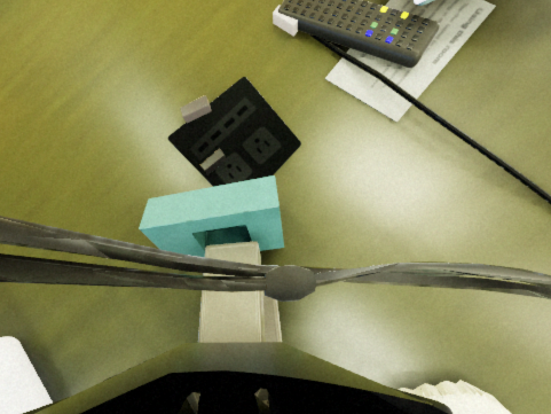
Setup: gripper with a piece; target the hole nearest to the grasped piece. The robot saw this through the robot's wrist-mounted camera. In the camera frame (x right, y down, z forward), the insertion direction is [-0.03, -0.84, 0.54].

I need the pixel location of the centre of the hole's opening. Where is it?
(223, 239)
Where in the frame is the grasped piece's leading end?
(234, 250)
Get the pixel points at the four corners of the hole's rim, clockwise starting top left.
(191, 233), (246, 224), (253, 244), (204, 251)
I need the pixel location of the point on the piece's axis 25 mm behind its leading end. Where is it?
(234, 275)
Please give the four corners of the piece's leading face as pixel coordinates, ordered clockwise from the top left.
(205, 244), (257, 240), (260, 254), (214, 258)
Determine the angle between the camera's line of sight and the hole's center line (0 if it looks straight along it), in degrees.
53.9
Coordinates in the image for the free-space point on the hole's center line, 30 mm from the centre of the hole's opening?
(222, 268)
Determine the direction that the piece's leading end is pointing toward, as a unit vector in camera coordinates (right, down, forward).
[-0.03, -0.89, 0.45]
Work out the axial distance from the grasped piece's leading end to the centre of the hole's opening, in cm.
0.69
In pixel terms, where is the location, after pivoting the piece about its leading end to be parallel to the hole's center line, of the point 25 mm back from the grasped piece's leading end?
(234, 274)
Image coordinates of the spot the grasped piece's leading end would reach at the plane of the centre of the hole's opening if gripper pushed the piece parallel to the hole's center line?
(234, 243)
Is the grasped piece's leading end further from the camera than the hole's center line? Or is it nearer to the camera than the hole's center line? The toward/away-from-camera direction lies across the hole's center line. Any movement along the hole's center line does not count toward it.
Further
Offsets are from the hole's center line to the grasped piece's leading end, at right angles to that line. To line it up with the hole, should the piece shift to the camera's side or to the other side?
the camera's side
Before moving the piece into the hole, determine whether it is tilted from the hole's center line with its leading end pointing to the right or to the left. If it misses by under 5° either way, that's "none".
none
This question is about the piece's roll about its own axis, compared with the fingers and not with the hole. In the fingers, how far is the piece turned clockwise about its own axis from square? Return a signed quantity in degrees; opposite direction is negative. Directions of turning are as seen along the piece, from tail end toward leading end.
-12.5
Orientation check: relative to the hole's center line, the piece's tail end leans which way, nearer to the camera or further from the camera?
Further
